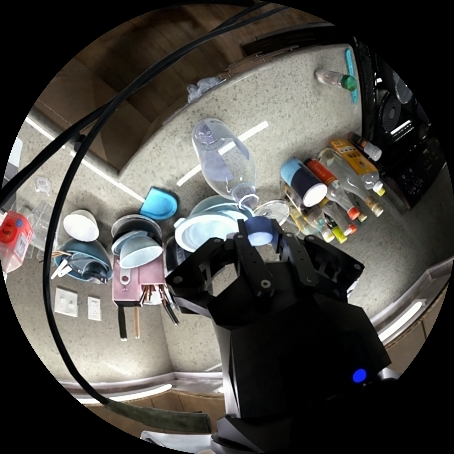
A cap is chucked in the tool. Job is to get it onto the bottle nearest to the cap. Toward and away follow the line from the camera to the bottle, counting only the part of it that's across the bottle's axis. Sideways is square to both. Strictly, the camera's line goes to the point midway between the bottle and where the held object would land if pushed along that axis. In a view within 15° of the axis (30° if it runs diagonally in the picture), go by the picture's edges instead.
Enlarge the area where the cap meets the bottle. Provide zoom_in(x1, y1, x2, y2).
zoom_in(200, 150, 300, 250)
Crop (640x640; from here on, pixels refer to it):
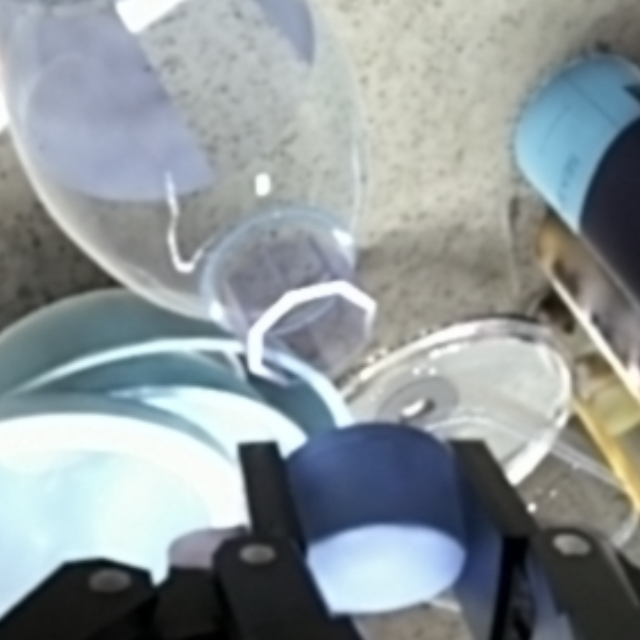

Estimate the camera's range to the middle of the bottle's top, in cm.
17.9 cm

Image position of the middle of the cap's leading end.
(364, 475)

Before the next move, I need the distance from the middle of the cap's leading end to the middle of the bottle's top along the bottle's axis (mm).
26 mm

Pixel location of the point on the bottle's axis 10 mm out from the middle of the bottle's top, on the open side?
(334, 376)

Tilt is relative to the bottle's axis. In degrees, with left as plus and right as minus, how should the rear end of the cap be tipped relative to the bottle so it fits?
-16°

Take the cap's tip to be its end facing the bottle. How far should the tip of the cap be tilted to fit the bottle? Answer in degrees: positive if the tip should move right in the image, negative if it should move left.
-16°

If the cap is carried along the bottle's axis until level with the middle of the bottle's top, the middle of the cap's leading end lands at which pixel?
(310, 368)

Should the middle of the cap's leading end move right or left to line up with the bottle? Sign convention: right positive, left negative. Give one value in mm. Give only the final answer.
3

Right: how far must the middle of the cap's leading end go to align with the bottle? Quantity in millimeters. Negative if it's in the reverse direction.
3

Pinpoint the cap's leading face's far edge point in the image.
(385, 519)

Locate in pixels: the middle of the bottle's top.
(313, 336)

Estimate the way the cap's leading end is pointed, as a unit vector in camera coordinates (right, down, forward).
[0.00, -0.83, 0.56]

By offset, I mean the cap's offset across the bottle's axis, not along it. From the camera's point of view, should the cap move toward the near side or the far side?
Toward the near side.

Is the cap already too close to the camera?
No

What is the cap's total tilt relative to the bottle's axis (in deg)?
16°
